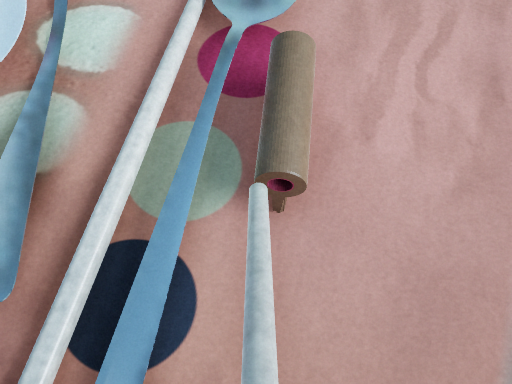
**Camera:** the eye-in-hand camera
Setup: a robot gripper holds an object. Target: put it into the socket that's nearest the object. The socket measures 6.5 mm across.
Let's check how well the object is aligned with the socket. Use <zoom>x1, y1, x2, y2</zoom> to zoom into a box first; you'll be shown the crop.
<zoom>180, 130, 360, 310</zoom>
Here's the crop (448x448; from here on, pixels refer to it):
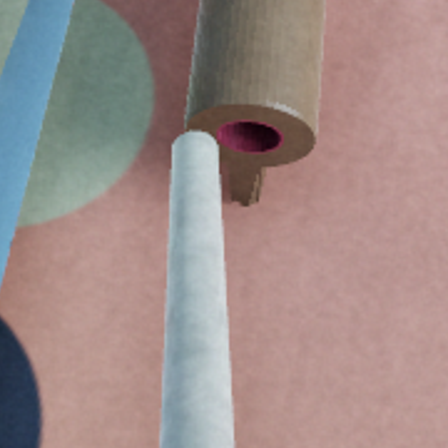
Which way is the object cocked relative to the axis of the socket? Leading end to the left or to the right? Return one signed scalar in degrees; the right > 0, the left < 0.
-5
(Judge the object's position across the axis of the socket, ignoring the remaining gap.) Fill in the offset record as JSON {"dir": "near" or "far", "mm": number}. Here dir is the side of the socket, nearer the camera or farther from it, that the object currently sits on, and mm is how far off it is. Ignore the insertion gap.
{"dir": "near", "mm": 4.9}
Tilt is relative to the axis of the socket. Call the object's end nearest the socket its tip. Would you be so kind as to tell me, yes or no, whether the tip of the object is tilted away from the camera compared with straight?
Yes
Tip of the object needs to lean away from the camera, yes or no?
No
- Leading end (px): [195, 145]
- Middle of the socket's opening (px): [249, 137]
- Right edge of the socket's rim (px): [281, 140]
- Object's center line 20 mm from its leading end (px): [195, 270]
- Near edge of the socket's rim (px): [252, 122]
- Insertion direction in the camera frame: [0.11, -0.88, 0.46]
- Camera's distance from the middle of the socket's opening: 13.0 cm
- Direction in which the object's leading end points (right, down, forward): [0.00, -0.55, 0.83]
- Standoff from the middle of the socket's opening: 4.2 mm
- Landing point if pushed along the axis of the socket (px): [199, 108]
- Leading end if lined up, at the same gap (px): [246, 172]
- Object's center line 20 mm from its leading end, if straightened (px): [173, 332]
